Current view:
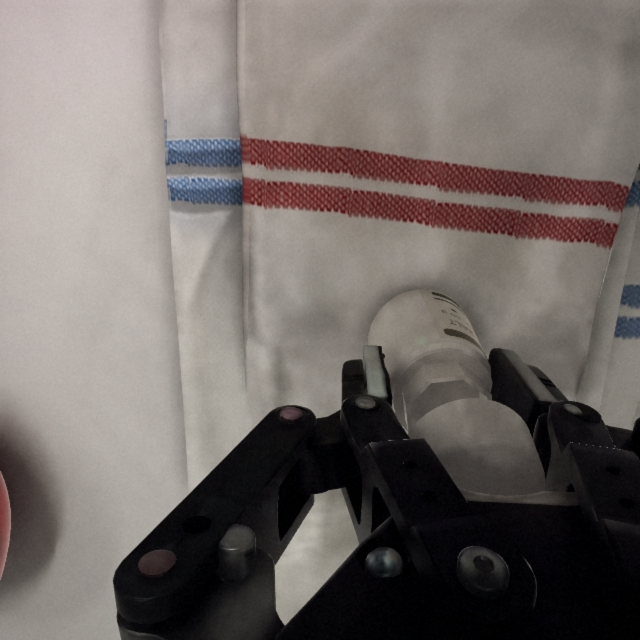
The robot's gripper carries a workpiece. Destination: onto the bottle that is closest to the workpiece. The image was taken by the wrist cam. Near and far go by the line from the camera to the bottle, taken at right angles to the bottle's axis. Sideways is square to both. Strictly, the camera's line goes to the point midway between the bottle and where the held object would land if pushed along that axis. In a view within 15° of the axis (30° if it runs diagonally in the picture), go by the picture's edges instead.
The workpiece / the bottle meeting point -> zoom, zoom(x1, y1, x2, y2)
zoom(330, 280, 620, 570)
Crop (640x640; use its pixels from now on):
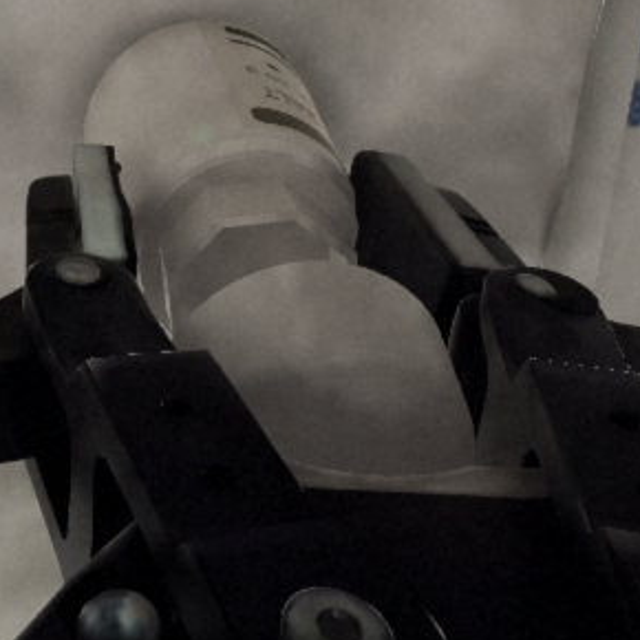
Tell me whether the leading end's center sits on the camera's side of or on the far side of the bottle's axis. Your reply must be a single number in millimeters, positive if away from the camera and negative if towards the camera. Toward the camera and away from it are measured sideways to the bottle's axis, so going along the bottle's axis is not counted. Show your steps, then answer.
Leading end at (299, 391), bottle at (263, 298)
Gap along the axis ≈ 29.4 mm
Pushed straight on, it lands at (251, 264)
Its miss has a component of 35.9 px towards the camera
Scale that way ≈ 6.26 px/mm
Offset = 35.9 / 6.26 = 5.7 mm
Final answer: -5.7
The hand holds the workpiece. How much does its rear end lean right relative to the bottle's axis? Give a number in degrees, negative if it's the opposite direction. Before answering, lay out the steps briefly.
Leading end at (299, 391)
10 mm back along its center line: (322, 449)
If it were straight, that would be at (321, 448)
The difference has a component of 0.4 px right
At about 9.66 px/mm, that's 0.4 / 9.66 = 0.0 mm
Its rear end leans asin(0.0 / 10) = 0° that way
Final answer: 0
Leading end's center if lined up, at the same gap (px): (313, 430)
